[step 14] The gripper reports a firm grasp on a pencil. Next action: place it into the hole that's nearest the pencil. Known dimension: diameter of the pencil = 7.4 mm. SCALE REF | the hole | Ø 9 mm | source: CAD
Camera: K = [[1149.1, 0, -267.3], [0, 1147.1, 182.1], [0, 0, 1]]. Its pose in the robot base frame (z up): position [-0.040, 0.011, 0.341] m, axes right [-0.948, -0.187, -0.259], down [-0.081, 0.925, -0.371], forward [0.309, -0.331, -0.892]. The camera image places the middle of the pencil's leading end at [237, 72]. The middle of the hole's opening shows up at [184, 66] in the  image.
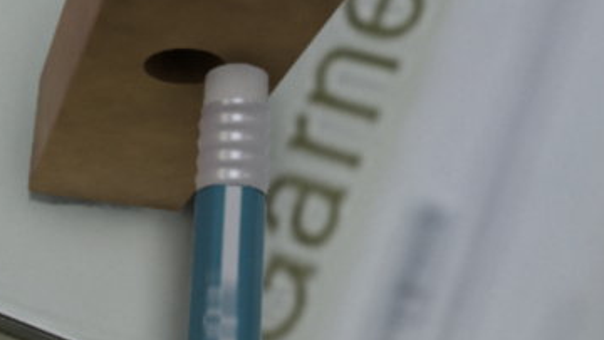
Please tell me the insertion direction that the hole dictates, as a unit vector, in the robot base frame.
[0.00, -1.00, 0.00]
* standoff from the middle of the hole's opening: 0.5 mm
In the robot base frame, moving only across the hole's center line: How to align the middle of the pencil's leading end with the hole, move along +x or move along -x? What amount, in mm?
5.6 mm +x
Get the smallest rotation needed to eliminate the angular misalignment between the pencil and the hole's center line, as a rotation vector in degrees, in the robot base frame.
[0, 0, 0]
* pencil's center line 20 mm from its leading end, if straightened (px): [229, 236]
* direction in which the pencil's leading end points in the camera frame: [0.19, -0.93, 0.33]
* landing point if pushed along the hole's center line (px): [237, 68]
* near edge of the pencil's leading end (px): [238, 59]
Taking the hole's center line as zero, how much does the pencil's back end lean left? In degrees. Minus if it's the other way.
0
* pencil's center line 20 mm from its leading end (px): [228, 237]
